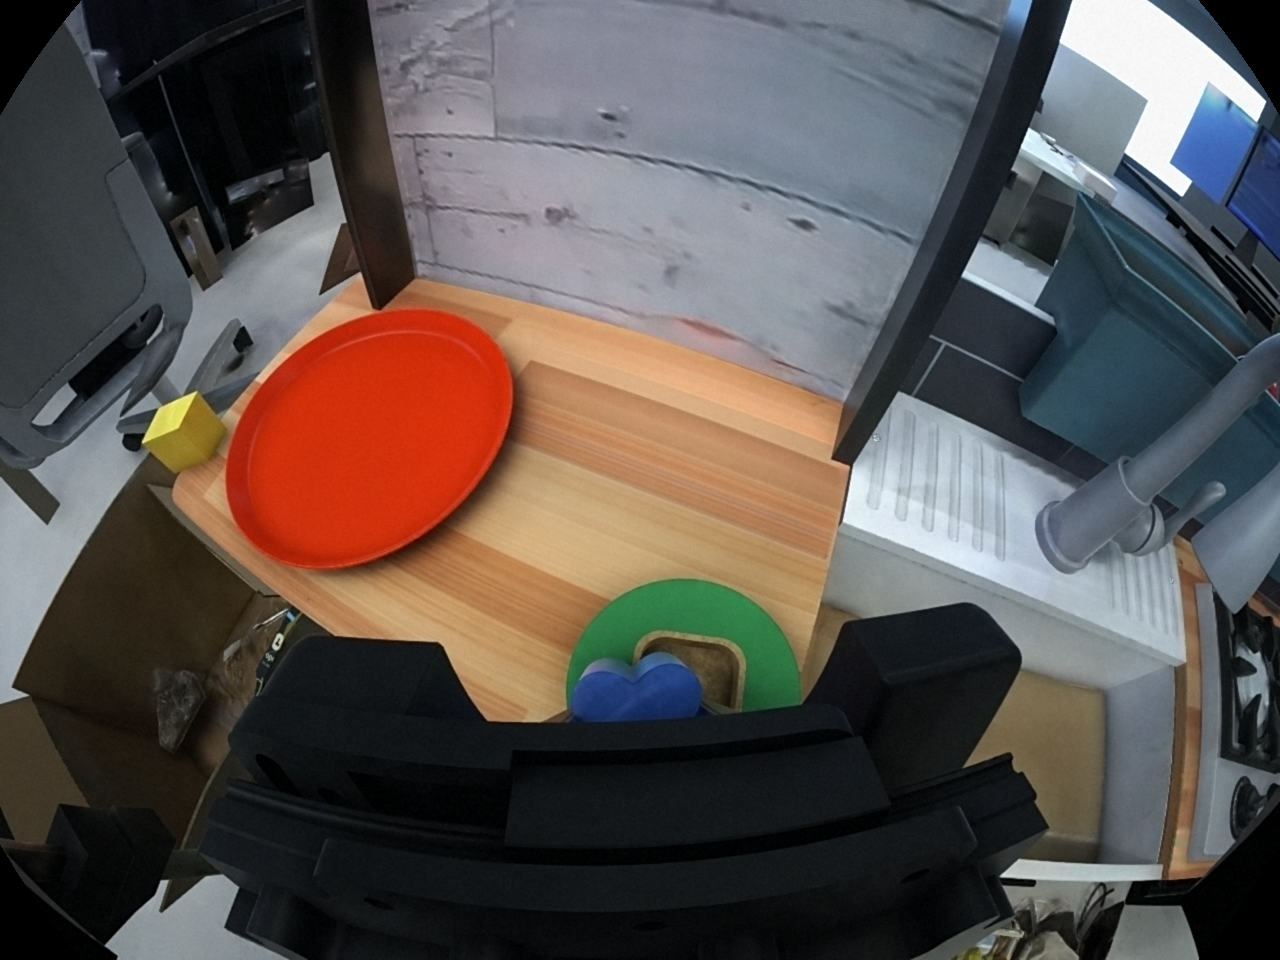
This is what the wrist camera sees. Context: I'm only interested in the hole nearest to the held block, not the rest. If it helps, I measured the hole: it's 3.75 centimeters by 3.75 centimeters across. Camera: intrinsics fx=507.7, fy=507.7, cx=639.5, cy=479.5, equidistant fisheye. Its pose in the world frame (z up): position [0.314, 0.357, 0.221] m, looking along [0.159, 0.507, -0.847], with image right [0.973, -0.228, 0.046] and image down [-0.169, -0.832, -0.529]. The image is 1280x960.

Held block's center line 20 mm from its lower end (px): (638, 716)
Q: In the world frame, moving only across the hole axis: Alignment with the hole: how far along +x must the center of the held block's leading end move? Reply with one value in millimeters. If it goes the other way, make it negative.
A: 20
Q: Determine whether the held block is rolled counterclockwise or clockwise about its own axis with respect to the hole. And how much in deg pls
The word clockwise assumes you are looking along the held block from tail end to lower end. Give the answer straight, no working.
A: Counterclockwise, 16 degrees
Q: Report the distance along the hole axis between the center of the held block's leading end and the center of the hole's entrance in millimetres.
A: Unclear when looking along the axis: probably 0 to 20 mm. A look from the side would help.
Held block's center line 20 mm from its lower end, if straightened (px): (639, 698)
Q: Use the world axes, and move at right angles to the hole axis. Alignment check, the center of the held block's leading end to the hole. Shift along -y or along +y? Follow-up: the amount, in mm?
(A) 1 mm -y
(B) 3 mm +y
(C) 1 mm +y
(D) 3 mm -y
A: B
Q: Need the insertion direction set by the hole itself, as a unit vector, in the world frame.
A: [0.00, 0.00, -1.00]
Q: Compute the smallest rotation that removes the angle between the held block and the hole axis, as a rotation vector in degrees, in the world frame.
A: [-17, 5, 0]
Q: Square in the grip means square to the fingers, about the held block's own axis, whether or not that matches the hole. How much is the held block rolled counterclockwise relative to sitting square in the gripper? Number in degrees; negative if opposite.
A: 3
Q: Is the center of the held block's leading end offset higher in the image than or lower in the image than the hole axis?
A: Lower
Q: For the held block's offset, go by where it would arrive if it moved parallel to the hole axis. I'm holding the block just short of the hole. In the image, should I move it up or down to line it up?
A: up
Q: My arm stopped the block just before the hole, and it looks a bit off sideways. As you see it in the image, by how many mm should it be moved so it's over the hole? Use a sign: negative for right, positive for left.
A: -19 mm
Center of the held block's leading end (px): (637, 705)
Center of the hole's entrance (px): (687, 688)
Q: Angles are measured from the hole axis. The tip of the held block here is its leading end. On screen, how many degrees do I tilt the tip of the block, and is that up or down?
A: 17°, down
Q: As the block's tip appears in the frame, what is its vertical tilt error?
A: Tip tilted up
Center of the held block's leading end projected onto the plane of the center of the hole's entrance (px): (636, 707)
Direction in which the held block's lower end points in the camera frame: [-0.02, 0.25, 0.97]
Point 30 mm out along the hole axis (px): (699, 674)
